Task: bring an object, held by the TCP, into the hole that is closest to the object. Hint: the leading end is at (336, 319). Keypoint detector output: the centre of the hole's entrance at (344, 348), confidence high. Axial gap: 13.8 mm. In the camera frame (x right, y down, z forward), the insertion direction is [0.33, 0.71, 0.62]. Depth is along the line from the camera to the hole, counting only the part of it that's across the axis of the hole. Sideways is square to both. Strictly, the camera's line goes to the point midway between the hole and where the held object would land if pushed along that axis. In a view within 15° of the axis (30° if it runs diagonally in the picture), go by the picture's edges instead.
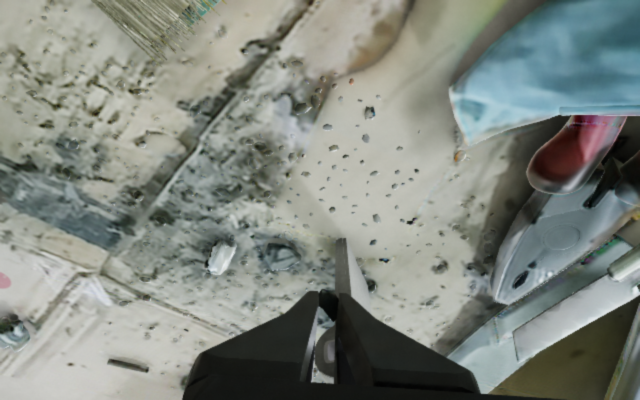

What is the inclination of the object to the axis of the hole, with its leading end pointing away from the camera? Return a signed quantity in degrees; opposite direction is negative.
-8.8
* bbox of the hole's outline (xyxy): [327, 335, 363, 361]
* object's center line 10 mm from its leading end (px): (324, 296)
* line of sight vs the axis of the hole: 38.7°
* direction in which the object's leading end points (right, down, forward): [0.36, 0.79, 0.49]
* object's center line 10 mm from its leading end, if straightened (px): (325, 299)
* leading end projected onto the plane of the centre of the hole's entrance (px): (349, 345)
